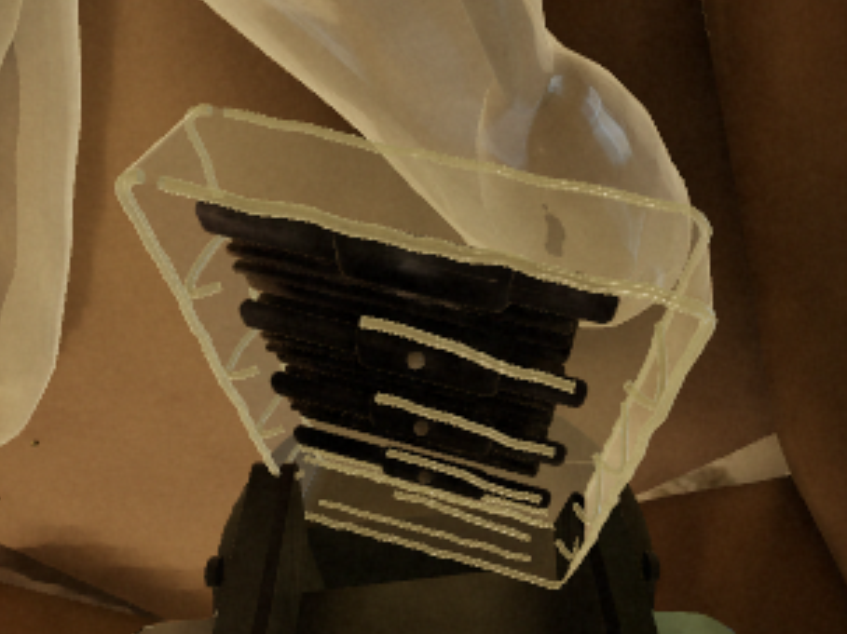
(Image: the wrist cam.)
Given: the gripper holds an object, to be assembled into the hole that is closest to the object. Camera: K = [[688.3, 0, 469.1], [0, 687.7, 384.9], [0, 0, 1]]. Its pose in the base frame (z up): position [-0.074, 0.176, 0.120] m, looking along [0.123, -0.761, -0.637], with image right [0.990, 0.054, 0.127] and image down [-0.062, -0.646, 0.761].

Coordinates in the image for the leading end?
[435, 525]
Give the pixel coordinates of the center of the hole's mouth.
[435, 545]
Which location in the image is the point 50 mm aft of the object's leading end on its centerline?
[427, 372]
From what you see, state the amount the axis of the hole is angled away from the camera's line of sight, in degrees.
27°
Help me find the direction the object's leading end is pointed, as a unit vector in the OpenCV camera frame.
[-0.03, 0.51, 0.86]
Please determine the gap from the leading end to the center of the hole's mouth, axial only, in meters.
0.0074 m
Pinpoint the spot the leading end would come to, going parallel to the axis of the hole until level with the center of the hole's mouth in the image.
[437, 545]
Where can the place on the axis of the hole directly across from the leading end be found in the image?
[434, 525]
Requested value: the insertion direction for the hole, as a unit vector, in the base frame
[0.05, -1.00, 0.00]
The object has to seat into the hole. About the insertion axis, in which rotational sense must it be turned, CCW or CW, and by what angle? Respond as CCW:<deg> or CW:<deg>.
CCW:22
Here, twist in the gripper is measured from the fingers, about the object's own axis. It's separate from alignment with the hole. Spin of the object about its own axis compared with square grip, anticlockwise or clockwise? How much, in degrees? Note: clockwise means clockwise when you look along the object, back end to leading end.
clockwise, 18°
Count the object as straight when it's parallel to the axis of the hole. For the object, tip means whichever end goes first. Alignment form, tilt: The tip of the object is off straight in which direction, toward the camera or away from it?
The tip is off straight by 10° away from the camera.
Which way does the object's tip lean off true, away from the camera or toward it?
Away
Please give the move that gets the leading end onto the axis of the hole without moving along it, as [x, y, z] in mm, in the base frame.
[-0.2, 0.0, -0.1]
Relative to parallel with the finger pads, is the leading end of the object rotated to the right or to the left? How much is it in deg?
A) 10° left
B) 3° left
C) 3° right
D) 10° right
C
